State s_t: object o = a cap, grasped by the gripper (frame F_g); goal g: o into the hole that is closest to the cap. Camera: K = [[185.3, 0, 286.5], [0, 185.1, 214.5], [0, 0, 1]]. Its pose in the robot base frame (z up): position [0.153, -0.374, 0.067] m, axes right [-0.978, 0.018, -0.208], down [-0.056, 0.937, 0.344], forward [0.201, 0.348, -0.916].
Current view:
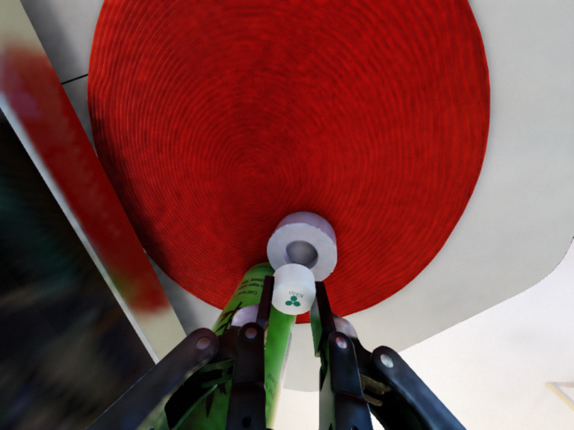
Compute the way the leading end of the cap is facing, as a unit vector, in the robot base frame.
[0.18, -0.06, -0.98]

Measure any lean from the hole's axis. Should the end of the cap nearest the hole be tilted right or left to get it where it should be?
right

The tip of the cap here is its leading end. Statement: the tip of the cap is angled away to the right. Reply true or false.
false

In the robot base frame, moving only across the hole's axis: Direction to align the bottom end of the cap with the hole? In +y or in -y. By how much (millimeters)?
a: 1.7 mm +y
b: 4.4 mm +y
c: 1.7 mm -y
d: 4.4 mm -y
a

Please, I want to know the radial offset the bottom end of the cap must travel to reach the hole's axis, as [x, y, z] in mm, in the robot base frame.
[-0.4, 1.7, 0.0]

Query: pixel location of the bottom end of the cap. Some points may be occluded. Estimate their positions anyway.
[293, 279]

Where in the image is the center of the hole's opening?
[300, 255]

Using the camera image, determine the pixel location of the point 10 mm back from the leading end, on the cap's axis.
[293, 290]

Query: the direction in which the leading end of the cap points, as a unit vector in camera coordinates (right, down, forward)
[0.03, -0.40, 0.91]

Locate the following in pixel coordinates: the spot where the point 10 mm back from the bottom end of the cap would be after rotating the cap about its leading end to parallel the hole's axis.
[290, 289]

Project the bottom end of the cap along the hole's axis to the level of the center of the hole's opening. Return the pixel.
[300, 254]
